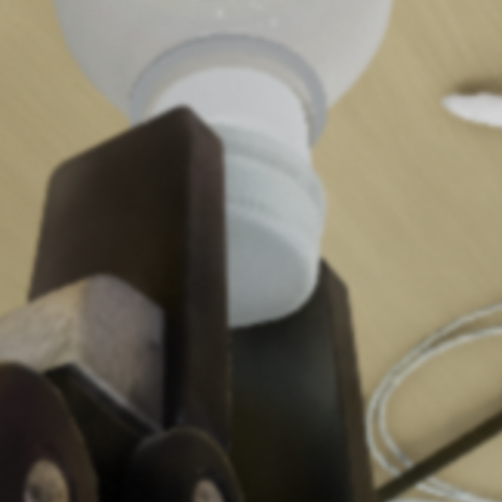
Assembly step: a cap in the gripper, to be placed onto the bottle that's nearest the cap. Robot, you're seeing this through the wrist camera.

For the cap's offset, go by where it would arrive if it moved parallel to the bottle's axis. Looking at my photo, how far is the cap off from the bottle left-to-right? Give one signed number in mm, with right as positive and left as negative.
-1 mm

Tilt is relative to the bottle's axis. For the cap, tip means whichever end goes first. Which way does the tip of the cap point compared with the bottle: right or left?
Right

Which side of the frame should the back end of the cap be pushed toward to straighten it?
Right

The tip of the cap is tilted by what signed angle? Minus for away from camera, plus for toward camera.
+4°

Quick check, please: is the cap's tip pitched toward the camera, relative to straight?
Yes

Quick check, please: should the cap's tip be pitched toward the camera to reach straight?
No
